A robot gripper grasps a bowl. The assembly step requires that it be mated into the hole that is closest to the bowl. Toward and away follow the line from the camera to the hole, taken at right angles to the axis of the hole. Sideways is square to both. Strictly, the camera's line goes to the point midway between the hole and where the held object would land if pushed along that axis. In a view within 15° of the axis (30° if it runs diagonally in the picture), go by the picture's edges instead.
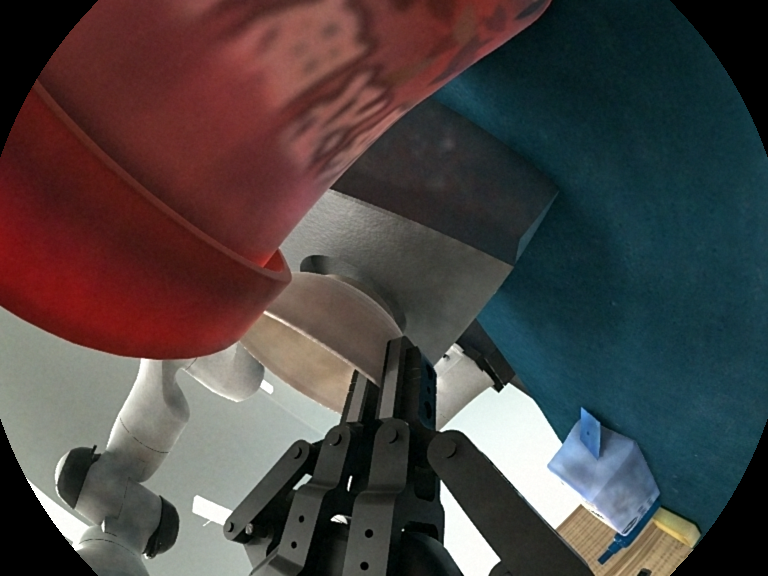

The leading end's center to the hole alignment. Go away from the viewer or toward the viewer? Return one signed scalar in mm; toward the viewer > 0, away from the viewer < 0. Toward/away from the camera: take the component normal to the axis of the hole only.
-5
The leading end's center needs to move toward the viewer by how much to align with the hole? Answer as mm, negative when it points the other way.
-5
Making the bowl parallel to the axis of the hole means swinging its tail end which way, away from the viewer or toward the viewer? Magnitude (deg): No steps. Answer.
away, 6 degrees
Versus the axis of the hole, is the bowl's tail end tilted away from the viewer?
no
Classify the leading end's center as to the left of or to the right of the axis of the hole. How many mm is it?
right, 4 mm
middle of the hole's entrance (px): [351, 301]
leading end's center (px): [354, 308]
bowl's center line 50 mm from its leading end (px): [311, 375]
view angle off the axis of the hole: 66 degrees
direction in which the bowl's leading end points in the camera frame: [0.42, -0.69, 0.59]
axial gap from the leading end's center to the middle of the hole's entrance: 5 mm
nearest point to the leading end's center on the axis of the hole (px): [347, 307]
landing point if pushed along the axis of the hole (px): [358, 302]
